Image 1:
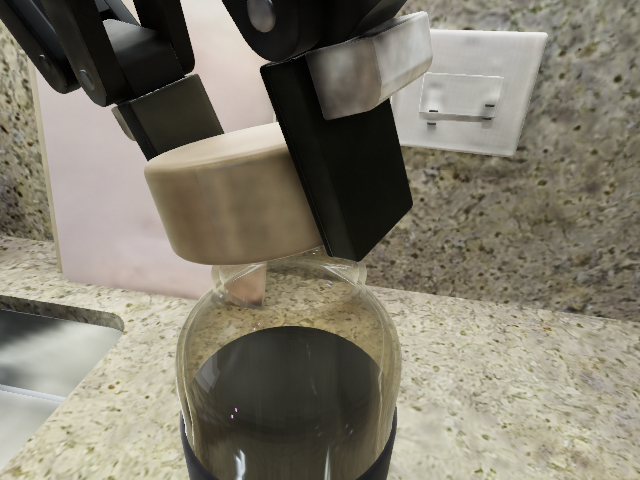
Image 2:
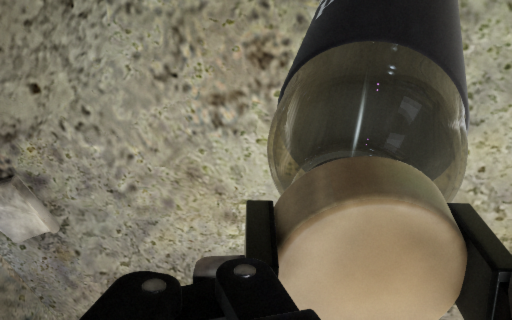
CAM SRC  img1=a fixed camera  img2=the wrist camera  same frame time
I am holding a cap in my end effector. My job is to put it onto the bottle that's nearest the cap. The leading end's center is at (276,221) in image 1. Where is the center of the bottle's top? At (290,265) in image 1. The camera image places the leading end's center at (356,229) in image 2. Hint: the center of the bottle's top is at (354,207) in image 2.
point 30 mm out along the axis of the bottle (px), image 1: (290,156)
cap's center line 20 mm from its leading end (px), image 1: (255,140)
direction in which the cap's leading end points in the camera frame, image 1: [0.19, 0.91, 0.38]
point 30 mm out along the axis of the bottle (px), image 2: (342,277)
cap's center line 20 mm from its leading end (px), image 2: (368,277)
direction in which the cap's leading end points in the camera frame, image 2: [-0.01, -0.51, 0.86]
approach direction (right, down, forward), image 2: [0.24, -0.54, 0.80]
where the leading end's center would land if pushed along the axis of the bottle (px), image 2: (361,200)
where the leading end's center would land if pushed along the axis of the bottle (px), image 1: (277,268)

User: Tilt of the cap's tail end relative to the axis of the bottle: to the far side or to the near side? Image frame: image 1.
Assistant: far side

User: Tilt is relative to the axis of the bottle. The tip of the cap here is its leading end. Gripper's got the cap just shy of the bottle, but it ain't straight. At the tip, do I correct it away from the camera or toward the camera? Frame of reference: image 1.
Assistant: Away

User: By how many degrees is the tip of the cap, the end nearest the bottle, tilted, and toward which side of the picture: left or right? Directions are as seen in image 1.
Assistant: 12° to the right

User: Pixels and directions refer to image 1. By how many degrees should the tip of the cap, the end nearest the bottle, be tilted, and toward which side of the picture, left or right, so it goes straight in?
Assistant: 12° to the left

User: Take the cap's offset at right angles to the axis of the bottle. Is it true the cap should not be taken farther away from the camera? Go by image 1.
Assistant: No

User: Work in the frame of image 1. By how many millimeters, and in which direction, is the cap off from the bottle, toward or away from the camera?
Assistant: 1.2 mm toward the camera

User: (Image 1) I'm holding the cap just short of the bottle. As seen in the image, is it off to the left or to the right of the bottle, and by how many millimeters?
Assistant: To the left, 3.5 mm

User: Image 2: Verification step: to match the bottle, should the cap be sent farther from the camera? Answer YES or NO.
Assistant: YES

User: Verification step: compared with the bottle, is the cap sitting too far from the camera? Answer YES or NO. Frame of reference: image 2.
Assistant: NO
